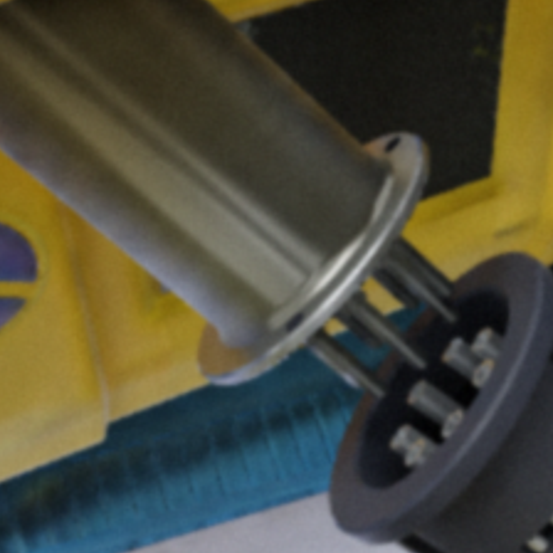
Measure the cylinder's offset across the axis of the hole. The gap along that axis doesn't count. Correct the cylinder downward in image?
Yes

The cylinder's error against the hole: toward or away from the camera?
Away

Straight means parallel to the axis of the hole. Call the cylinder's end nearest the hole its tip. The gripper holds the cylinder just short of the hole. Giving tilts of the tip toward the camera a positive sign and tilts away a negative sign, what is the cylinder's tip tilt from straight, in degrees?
-4°

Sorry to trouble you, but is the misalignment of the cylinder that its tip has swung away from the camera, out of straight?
Yes

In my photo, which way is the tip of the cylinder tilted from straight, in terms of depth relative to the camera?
Away from the camera

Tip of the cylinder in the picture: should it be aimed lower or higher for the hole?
higher
